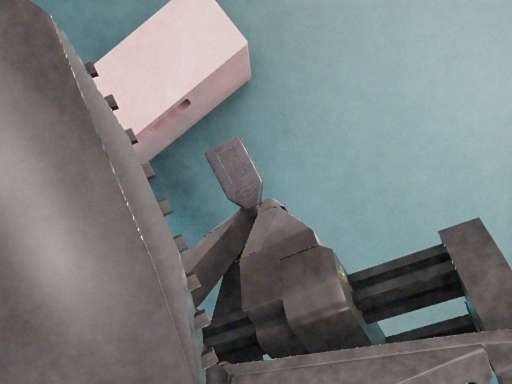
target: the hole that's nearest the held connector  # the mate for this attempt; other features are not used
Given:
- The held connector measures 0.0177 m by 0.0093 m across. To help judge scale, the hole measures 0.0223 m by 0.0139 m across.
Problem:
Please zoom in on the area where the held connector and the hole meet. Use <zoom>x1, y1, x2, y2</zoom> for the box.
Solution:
<zoom>50, 20, 290, 260</zoom>
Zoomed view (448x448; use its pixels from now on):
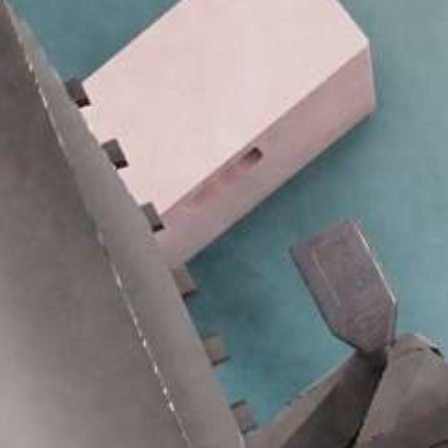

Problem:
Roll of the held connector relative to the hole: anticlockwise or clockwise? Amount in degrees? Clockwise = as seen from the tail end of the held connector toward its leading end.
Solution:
clockwise, 1°

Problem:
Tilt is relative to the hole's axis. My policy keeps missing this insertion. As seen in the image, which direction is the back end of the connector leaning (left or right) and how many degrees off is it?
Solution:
Left, 11 degrees

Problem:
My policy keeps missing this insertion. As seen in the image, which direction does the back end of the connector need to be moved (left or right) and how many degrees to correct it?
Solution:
Right, 11 degrees

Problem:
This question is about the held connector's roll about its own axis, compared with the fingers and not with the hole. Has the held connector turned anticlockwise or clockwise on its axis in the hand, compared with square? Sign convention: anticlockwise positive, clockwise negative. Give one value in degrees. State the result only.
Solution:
-15

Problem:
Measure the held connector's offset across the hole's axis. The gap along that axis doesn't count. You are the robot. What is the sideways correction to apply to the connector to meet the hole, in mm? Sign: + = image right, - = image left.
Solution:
-10.5 mm

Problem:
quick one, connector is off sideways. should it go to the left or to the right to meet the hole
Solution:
to the left

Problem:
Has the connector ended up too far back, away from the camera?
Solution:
Yes

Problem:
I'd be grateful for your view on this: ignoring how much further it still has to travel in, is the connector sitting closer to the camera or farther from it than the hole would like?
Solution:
farther

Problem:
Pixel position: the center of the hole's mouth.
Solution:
(223, 181)

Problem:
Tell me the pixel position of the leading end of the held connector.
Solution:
(321, 231)

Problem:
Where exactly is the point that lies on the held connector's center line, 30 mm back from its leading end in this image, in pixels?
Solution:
(379, 344)

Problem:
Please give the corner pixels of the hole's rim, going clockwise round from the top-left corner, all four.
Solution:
(177, 209), (255, 145), (265, 155), (193, 214)

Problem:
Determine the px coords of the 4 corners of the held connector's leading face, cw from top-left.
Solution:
(286, 247), (353, 212), (354, 215), (290, 248)

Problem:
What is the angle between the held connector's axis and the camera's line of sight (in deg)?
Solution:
85°

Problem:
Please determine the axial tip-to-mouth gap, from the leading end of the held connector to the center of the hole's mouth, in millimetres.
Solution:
22.5 mm

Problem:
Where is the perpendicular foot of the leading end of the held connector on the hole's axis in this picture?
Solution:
(284, 257)
